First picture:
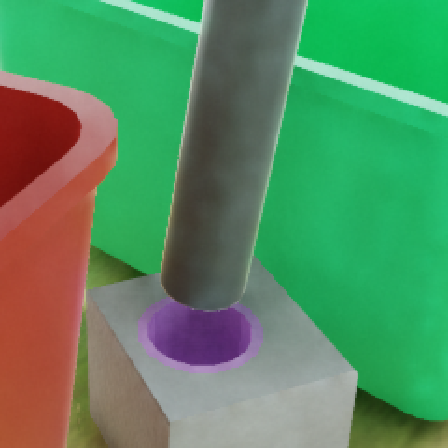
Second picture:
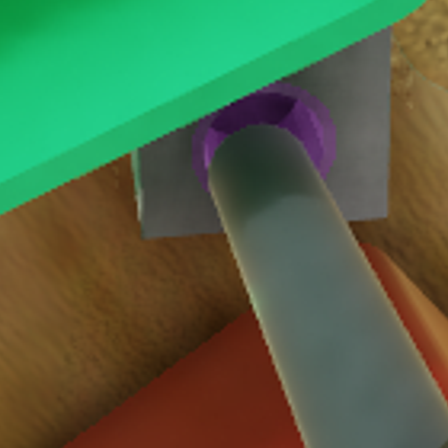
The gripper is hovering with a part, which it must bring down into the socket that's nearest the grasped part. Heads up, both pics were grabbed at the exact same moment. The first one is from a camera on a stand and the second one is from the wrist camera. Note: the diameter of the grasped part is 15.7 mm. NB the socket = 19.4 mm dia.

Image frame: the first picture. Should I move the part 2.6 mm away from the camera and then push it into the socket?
Not yet. That move goes the wrong way. Swing the part's rear end 7° left, pivoting on its leading end. Move the part 2.6 mm toward the camera. Then guide it straight in.

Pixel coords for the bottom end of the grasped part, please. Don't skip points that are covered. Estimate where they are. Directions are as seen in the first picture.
(200, 288)

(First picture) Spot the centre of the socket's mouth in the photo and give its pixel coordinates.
(199, 330)

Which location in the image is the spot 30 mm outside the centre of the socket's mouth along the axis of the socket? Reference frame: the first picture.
(205, 196)

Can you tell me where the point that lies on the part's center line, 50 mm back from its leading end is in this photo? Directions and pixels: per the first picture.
(247, 42)

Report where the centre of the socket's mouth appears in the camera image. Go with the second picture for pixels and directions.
(264, 147)

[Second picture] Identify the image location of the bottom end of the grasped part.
(257, 168)

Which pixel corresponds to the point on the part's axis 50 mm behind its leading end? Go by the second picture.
(331, 329)

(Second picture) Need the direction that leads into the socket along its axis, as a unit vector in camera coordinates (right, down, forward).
[-0.11, -0.39, 0.91]

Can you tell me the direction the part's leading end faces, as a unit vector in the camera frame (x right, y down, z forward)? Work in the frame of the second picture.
[-0.15, -0.28, 0.95]

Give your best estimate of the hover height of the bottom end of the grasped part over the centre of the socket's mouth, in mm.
7.9 mm

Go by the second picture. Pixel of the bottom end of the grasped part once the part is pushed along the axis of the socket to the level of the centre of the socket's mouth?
(249, 143)

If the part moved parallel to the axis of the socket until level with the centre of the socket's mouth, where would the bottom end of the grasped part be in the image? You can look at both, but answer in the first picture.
(199, 322)

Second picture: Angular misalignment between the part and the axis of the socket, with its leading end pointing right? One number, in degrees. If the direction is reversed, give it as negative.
-4

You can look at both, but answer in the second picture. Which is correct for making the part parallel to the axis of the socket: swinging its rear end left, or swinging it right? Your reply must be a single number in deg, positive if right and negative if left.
-4
